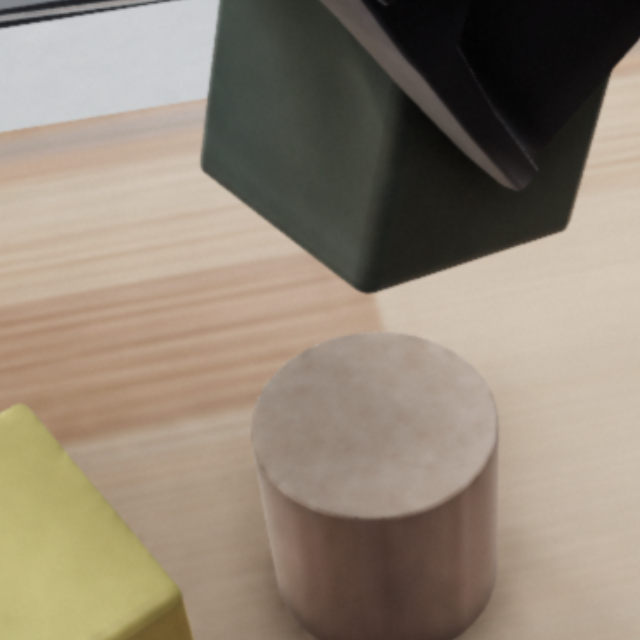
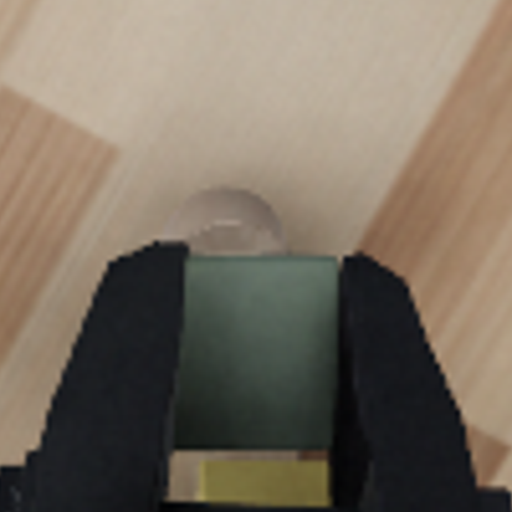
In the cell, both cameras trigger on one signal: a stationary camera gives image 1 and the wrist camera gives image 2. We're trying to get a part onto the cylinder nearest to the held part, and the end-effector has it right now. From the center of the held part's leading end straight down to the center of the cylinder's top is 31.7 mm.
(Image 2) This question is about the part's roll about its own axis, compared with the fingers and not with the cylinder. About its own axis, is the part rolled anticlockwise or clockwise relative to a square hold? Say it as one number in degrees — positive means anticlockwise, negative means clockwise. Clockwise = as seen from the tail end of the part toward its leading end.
2
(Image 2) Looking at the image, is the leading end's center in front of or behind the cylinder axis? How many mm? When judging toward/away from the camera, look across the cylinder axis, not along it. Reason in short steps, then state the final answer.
Image 2: leading end at (241, 336), cylinder at (229, 290)
Image 1: leading end at (384, 198), cylinder at (374, 418)
Let g be the gap along the axis, d the offset away from image 2's camera, and s the offset to the right in image 2
s ≈ 0.9 mm
In image 2 it looks 7.9 mm out along the axis: 0.34 g + 0.94 d - 0.01 s = 7.9
In image 1 it looks 21.9 mm out along the axis: 0.65 g - 0.56 d - 0.52 s = 21.9
Solving: g = 31.8 mm, d = -3.1 mm
=> 3.1 mm in front
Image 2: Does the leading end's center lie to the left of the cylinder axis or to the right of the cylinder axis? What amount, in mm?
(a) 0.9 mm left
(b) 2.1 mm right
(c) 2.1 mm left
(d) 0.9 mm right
d
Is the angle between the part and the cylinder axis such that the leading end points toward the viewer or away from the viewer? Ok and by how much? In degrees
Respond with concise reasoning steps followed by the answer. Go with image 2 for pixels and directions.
If it were straight, the part would be seen about 22° from end-on
It's seen about 6° from end-on
Its tail end leans 22 - 6 = 16° toward the viewer, so its leading end points away from the viewer
=> 16° away
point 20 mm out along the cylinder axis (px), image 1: (364, 294)
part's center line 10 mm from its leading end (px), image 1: (401, 109)
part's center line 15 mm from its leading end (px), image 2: (245, 345)
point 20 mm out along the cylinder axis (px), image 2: (234, 328)
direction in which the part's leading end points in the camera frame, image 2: [-0.09, 0.16, 0.98]
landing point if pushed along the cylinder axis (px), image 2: (231, 275)
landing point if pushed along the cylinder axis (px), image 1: (396, 405)
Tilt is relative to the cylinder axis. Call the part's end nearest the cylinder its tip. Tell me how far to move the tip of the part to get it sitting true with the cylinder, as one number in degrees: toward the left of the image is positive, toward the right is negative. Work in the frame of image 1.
-12°
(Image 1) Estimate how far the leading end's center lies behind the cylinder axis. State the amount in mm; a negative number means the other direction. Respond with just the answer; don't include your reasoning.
1.7
